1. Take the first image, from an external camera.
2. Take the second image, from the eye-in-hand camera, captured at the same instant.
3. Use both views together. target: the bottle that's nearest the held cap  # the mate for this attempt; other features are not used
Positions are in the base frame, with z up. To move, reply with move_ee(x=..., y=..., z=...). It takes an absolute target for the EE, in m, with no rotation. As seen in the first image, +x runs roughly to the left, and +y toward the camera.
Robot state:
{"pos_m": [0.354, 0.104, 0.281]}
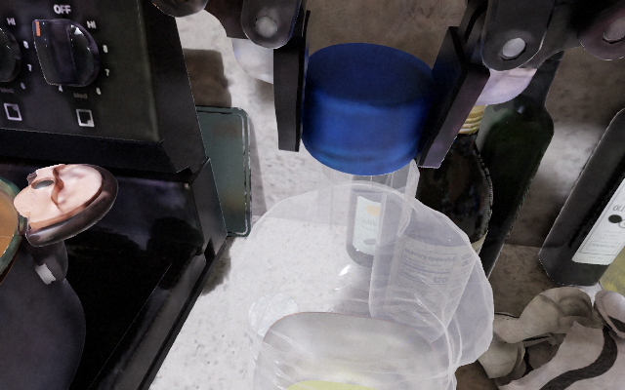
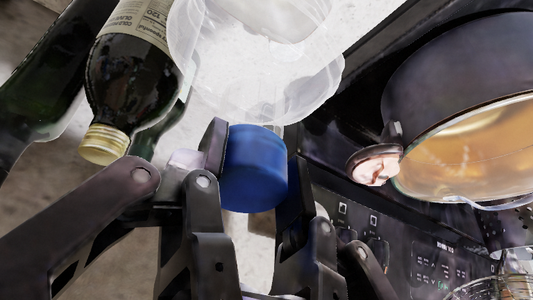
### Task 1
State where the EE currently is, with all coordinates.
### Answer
[0.354, 0.104, 0.281]

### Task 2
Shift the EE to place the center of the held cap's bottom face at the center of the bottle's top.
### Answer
move_ee(x=0.350, y=0.111, z=0.274)

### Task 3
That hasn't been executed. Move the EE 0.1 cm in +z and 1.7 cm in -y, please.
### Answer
move_ee(x=0.354, y=0.087, z=0.282)
